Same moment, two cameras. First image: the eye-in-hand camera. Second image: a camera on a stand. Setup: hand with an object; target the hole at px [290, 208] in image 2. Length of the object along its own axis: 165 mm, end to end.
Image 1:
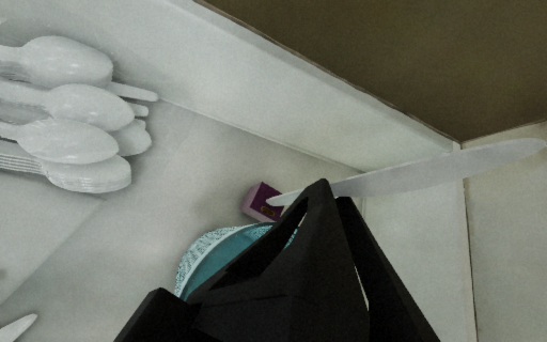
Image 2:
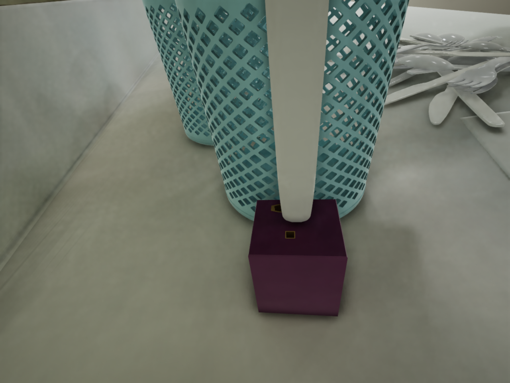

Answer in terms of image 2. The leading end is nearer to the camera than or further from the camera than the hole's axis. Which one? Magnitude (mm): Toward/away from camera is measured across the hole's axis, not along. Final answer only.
Nearer, 7.0 mm

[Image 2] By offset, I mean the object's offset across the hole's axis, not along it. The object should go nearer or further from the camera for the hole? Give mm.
Further, 7.0 mm.

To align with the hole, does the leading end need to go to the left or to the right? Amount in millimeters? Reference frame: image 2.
Left, 2.0 mm

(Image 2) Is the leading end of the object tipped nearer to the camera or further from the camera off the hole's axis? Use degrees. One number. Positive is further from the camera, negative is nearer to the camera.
-1

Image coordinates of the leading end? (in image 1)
(269, 203)

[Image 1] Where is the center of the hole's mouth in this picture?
(267, 211)

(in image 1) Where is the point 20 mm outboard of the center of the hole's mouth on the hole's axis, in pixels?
(277, 209)

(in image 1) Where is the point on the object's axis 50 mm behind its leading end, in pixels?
(297, 197)

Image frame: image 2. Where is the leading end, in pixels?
(296, 220)

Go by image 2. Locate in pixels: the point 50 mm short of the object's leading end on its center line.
(294, 59)

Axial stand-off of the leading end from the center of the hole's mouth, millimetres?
0.6 mm

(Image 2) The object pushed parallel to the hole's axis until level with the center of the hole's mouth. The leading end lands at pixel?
(296, 221)

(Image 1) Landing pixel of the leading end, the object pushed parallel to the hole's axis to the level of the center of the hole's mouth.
(269, 203)

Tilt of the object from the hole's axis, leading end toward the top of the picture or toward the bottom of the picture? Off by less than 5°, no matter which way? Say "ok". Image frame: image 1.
ok
